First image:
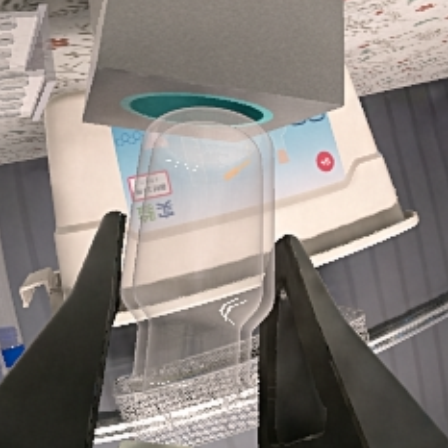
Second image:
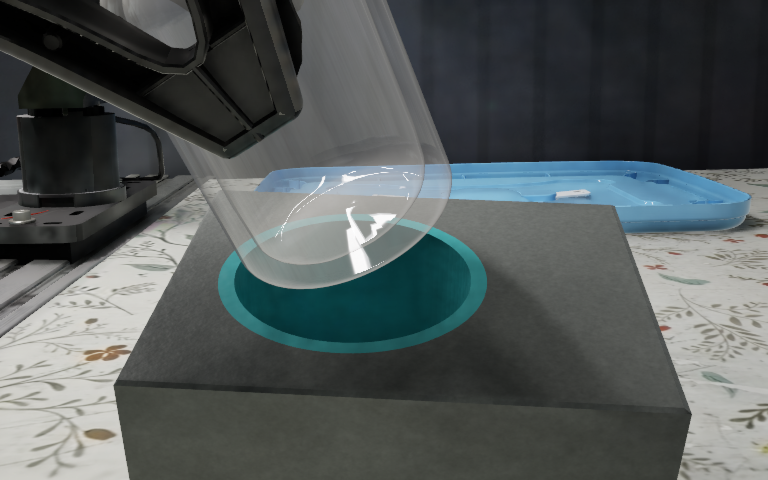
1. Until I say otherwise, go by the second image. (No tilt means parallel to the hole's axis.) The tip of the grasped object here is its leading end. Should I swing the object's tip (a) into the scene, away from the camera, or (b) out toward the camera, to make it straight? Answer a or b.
b
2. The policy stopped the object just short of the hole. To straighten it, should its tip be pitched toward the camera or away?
Its tip should be pitched toward the camera.
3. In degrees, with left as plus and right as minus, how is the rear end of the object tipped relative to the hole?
+22°
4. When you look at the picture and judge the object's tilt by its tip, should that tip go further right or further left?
The tip should go further left.
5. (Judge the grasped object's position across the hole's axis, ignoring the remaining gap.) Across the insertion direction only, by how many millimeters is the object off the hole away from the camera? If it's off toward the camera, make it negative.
+5 mm
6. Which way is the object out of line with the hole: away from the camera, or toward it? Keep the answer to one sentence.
It is out of line away from the camera.
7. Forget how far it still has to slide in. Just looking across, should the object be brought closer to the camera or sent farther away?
closer
